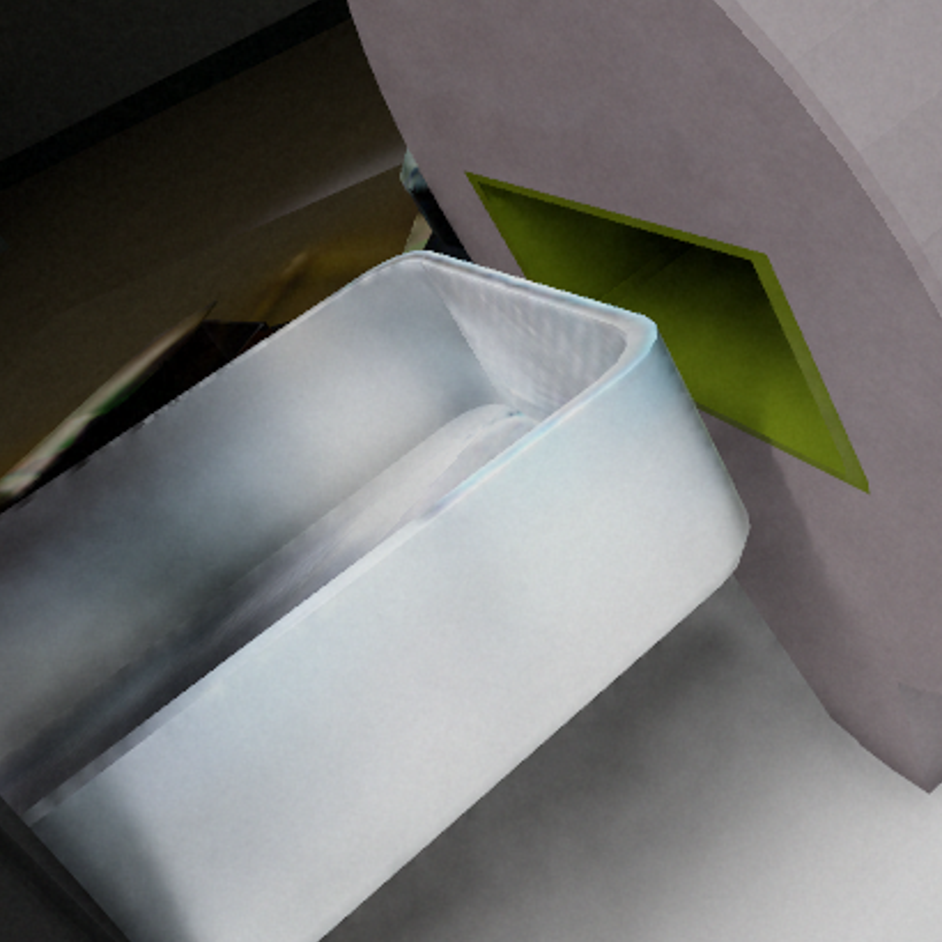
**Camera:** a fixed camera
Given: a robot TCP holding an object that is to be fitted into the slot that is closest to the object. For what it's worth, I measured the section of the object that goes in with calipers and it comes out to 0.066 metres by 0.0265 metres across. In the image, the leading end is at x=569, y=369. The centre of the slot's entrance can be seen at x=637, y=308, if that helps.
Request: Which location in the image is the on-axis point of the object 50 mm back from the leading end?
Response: x=212, y=642
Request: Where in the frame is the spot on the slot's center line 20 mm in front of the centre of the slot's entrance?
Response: x=509, y=405
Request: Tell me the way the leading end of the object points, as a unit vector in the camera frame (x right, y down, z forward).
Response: [0.74, -0.60, 0.31]
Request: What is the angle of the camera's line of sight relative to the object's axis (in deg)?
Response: 72.4°
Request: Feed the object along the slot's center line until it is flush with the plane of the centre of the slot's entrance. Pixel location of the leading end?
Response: x=645, y=311
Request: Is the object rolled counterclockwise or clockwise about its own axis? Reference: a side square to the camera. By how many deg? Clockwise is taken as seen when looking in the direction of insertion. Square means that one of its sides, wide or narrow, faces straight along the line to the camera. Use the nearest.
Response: clockwise, 27.1°
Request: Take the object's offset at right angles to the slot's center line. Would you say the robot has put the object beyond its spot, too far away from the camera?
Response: No
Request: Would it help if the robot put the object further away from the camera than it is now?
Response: Yes
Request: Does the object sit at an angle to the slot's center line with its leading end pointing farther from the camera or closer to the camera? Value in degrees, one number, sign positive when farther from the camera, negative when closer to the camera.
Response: 4.1
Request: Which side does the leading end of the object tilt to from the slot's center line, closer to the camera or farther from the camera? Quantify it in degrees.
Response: farther, 4.1°
